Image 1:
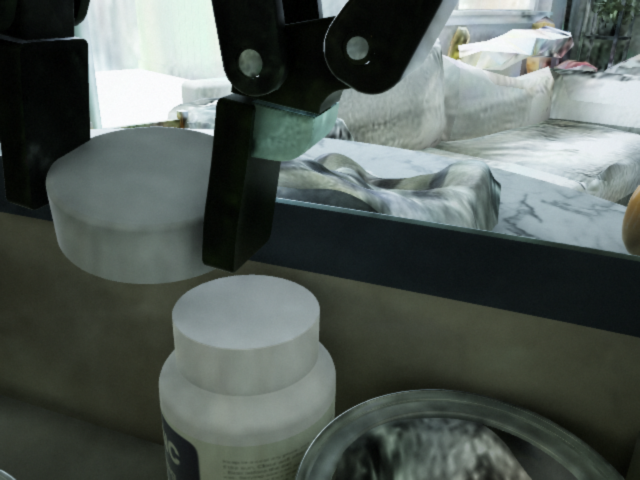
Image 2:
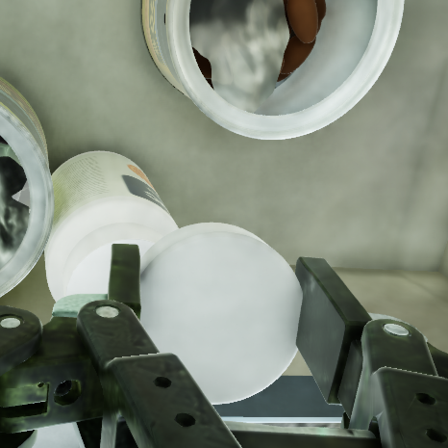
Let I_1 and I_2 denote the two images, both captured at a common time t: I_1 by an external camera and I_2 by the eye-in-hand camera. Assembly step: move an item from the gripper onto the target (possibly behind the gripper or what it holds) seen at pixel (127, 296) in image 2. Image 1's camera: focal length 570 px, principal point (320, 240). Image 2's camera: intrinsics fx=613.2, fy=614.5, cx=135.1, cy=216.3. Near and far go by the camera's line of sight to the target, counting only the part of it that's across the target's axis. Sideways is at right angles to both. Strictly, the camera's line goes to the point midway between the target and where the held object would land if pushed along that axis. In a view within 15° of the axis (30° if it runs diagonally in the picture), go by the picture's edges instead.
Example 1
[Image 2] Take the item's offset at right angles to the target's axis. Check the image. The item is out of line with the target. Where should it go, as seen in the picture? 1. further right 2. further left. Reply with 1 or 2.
2
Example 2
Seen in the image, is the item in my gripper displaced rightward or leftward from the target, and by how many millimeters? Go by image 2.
Rightward, 21.4 mm
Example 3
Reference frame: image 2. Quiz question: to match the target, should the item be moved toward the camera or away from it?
Away from it
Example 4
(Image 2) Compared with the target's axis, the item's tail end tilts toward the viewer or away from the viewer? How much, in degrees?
Toward, 13.8°
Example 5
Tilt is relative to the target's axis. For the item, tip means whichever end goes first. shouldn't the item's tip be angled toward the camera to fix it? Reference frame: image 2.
yes
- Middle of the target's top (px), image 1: (246, 307)
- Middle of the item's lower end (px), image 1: (158, 223)
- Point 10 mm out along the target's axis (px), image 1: (245, 275)
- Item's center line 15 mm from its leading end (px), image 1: (154, 171)
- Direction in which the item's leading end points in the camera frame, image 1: [-0.10, 0.80, 0.60]
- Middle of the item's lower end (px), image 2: (208, 303)
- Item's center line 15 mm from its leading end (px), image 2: (217, 320)
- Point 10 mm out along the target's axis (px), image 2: (132, 311)
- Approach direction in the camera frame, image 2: [-0.17, -0.35, 0.92]
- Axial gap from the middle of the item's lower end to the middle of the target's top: 27.5 mm
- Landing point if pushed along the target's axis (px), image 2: (184, 263)
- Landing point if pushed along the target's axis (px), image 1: (167, 317)
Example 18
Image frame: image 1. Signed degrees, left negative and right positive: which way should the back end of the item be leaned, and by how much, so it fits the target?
-1.6°
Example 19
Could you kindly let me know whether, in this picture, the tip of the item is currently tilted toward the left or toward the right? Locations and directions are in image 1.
The tip is tilted toward the left.
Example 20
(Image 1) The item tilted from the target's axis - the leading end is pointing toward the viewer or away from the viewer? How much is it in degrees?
Away, 13.9°
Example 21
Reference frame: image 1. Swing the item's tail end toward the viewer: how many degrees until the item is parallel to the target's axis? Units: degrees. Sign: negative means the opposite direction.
-13.9
